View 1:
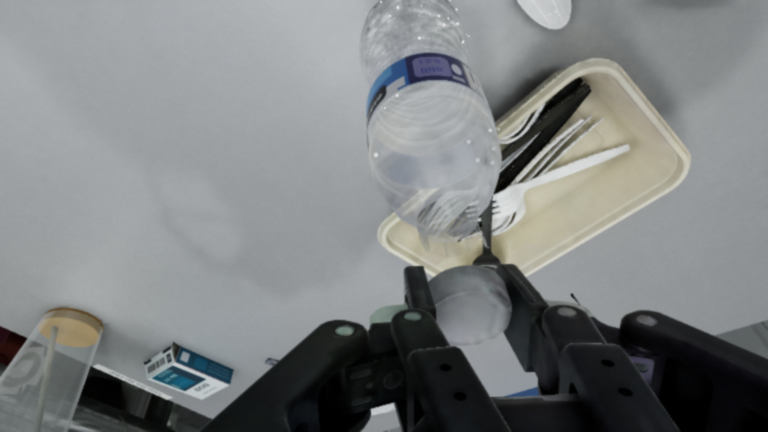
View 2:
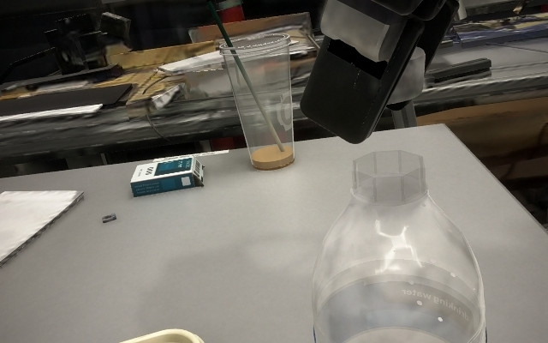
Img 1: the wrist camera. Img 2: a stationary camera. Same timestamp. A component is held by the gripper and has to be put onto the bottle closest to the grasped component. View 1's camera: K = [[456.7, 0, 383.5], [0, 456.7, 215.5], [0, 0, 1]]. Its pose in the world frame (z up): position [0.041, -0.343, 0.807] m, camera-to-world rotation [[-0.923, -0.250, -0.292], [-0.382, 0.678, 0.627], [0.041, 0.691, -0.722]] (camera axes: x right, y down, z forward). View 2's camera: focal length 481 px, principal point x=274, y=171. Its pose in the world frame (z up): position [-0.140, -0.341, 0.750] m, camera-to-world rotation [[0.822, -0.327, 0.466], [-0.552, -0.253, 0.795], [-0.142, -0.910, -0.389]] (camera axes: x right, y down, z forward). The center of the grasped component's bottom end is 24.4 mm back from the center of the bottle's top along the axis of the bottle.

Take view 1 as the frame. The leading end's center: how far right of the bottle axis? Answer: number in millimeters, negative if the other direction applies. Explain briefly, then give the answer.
Leading end at x=463, y=293, bottle at x=450, y=237
Gap along the axis ≈ 24.4 mm
Pushed straight on, it lands at x=452, y=242
Its miss has a component of 1.1 px right
Scale that way ≈ 2.59 px/mm
Offset = 1.1 / 2.59 = 0.4 mm
Answer: 0.4
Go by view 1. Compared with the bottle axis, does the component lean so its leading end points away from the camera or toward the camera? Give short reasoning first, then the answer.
Leading end at x=463, y=293
10 mm back along its center line: x=468, y=316
If it were straight, that would be at x=467, y=317
The difference has a component of 1.4 px toward the camera
At about 1.65 px/mm, that's 1.4 / 1.65 = 0.8 mm
Its rear end leans asin(0.8 / 10) = 5° that way, so its leading end points away from the camera
Answer: away
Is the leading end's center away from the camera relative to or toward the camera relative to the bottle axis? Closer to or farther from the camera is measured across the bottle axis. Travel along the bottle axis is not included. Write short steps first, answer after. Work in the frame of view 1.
View 1: leading end at x=463, y=293, bottle at x=450, y=237
View 2: leading end at x=372, y=91, bottle at x=387, y=163
Let g be the gap along the axis, d the offset away from view 1's camera, and s the offset to the right in view 1
s ≈ 0.4 mm
In view 1 it looks 20.1 mm out along the axis: 0.74 g + 0.68 d = 20.1
In view 2 it looks -3.3 mm across the axis (right is positive): -0.99 d - 0.16 s = -3.3
Solving: g = 24.2 mm, d = 3.3 mm
Answer: away
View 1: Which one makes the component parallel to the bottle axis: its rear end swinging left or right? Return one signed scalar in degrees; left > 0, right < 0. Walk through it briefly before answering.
Leading end at x=463, y=293
10 mm back along its center line: x=468, y=316
If it were straight, that would be at x=467, y=317
The difference has a component of 0.5 px right
At about 3.0 px/mm, that's 0.5 / 3.0 = 0.2 mm
Its rear end leans asin(0.2 / 10) = 1° that way, so its leading end points left
Answer: 1
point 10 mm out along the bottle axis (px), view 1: x=454, y=257
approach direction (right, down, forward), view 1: [-0.04, -0.69, 0.72]
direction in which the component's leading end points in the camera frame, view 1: [-0.04, -0.63, 0.78]
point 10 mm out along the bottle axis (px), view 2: x=385, y=134
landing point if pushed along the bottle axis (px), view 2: x=377, y=164
